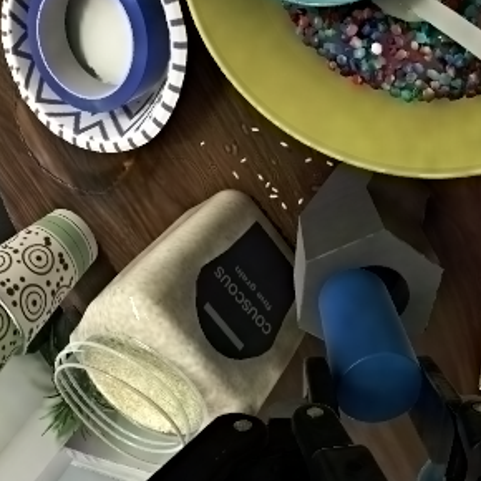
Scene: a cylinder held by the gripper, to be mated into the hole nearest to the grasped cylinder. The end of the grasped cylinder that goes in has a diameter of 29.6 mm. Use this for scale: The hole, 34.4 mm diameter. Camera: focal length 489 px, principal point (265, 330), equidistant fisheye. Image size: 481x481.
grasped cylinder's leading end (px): (353, 299)
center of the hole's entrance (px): (370, 299)
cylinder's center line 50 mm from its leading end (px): (375, 372)
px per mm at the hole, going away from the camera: 1.8
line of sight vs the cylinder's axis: 31°
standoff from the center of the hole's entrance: 1.9 mm
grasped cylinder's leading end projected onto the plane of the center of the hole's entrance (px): (352, 296)
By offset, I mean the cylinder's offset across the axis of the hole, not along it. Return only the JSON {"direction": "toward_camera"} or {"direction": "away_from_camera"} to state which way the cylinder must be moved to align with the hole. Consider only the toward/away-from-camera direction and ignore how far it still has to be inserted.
{"direction": "away_from_camera"}
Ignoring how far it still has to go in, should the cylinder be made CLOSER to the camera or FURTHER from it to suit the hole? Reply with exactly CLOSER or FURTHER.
FURTHER
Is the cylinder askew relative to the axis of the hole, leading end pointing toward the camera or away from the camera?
away
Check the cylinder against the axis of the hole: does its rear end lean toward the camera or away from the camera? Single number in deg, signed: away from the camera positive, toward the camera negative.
-7
